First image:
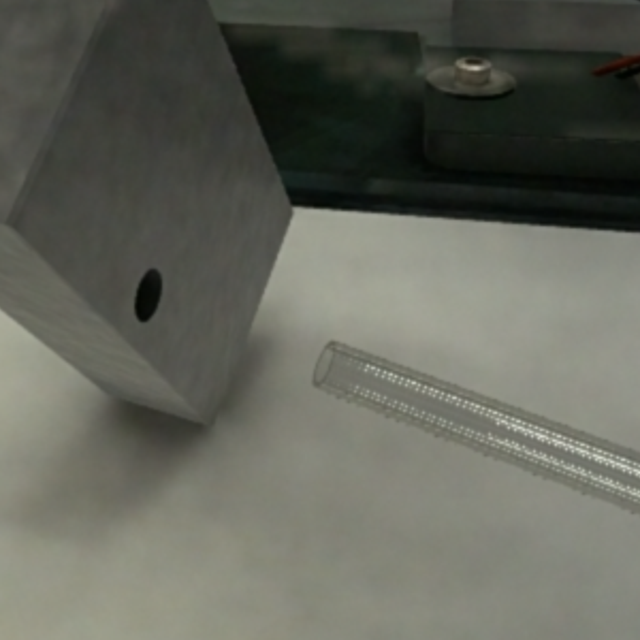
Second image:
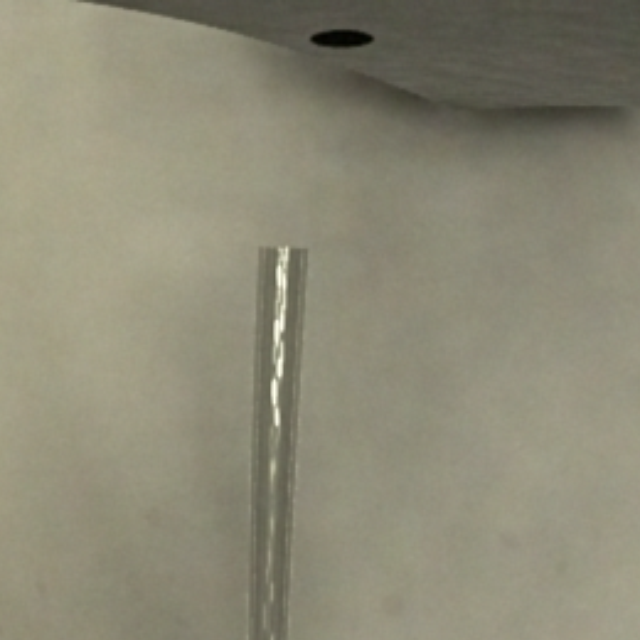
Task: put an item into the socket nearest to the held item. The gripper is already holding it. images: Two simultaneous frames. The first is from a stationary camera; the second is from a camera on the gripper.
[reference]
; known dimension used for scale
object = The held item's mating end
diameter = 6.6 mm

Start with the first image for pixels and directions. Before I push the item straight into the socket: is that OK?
Not yet. Tilt the item's back end 5 degrees toward the top of the picture and 2 degrees away from the viewer, pivoting on its leading end. Move the item 3.0 mm toward the top of the picture and 7.6 mm away from the viewer. Then slide it straight in.
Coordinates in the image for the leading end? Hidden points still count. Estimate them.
(324, 364)
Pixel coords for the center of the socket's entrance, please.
(148, 295)
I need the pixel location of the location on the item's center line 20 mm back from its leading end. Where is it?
(475, 421)
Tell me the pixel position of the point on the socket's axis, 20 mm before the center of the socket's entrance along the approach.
(274, 328)
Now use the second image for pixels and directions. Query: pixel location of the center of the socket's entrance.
(341, 39)
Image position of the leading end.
(283, 247)
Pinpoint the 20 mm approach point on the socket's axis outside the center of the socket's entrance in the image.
(344, 174)
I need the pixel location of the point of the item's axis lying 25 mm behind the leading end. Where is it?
(274, 427)
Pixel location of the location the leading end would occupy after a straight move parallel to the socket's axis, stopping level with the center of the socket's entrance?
(278, 36)
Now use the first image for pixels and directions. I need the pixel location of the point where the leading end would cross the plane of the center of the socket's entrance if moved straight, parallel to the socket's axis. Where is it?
(119, 309)
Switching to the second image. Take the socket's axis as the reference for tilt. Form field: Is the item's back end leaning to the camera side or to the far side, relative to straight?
The back end leans 3° to the far side.
